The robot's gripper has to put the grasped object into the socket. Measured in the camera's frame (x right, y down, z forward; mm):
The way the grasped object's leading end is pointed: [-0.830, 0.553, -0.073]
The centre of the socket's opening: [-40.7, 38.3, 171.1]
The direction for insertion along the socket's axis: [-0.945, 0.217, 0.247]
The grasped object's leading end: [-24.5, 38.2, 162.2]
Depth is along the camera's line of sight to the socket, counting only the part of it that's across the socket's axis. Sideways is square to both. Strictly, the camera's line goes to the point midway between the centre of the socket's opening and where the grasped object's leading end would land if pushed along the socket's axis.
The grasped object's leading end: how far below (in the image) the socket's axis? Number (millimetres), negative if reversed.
+4
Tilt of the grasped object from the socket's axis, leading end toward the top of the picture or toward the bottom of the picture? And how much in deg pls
24 degrees down
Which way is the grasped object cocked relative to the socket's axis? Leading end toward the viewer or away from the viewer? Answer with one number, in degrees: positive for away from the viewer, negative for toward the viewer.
-14
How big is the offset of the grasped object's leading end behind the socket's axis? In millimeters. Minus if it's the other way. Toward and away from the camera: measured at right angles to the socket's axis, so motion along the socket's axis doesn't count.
-4
